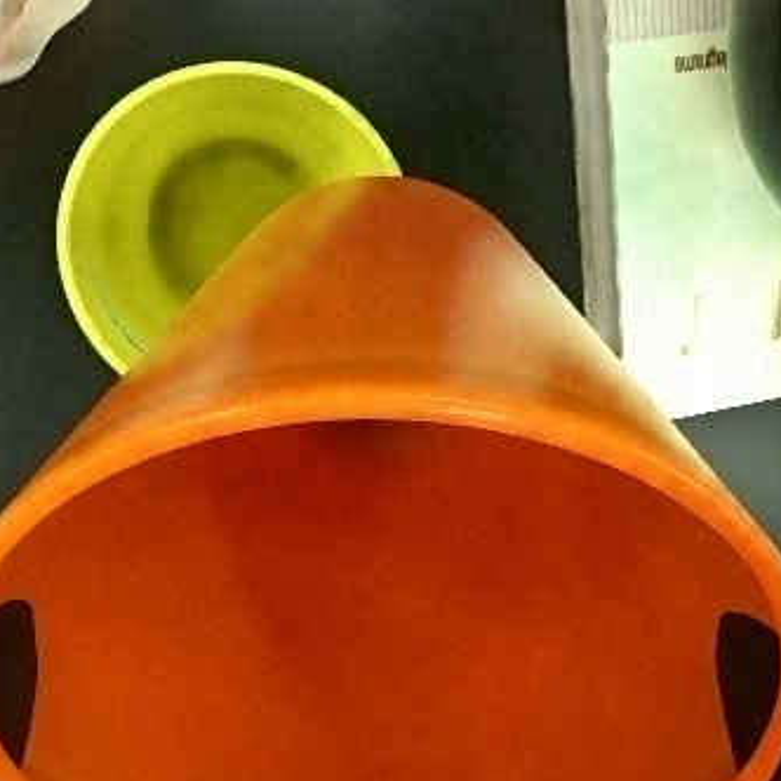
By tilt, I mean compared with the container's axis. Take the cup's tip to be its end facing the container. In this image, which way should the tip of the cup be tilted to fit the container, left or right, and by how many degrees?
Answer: Left, 11 degrees
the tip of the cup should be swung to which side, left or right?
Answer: left
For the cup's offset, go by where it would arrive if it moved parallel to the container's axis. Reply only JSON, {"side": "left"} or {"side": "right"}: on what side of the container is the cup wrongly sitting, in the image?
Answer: {"side": "right"}
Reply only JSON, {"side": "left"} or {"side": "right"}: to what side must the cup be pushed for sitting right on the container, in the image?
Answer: {"side": "left"}
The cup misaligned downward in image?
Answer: Yes
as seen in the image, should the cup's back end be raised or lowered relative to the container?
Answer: it should be raised.
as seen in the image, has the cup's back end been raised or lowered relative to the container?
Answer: it's been lowered.
